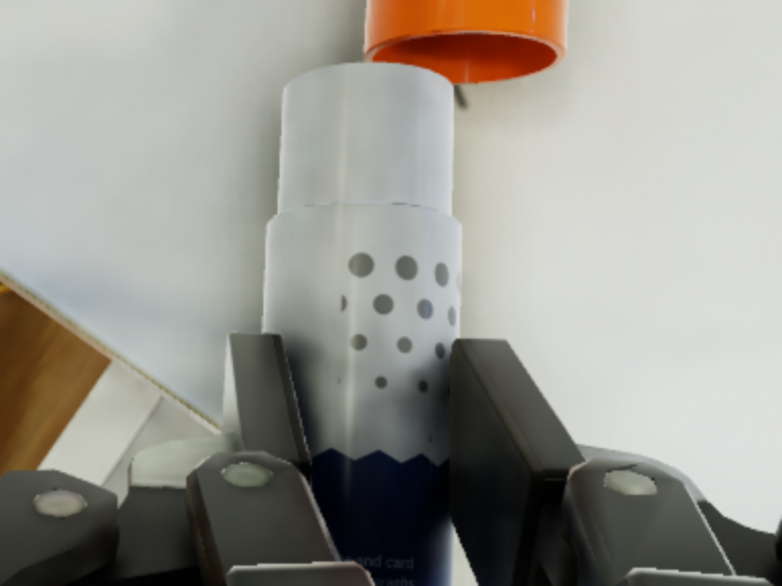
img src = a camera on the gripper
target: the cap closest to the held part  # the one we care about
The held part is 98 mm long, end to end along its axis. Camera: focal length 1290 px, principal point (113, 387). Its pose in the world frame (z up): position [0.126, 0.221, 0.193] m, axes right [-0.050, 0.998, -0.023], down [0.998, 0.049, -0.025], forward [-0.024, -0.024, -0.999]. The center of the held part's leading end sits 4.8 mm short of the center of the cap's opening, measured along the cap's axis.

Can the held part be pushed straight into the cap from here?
No. Swing the held part's rear end 6 degrees farther from the camera, pivoting on its leading end. Move the held part 13 mm right. Then guide it straight in.
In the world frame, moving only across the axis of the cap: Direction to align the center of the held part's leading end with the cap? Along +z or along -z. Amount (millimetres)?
2 mm +z
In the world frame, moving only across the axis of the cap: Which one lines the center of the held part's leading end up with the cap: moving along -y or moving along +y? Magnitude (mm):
13 mm +y
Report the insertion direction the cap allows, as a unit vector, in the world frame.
[-1.00, 0.00, 0.00]
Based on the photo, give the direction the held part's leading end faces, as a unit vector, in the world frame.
[-0.99, 0.00, -0.10]
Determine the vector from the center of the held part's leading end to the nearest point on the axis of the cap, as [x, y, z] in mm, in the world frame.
[0.0, 12.6, 2.2]
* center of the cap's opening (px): (462, 59)
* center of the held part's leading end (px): (367, 93)
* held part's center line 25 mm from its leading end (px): (361, 268)
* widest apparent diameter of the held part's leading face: 170 px
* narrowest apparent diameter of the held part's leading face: 59 px
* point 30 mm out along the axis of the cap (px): (453, 275)
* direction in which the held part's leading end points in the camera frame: [0.06, -0.99, 0.13]
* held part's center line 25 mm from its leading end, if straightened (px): (359, 271)
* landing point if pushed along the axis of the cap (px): (369, 60)
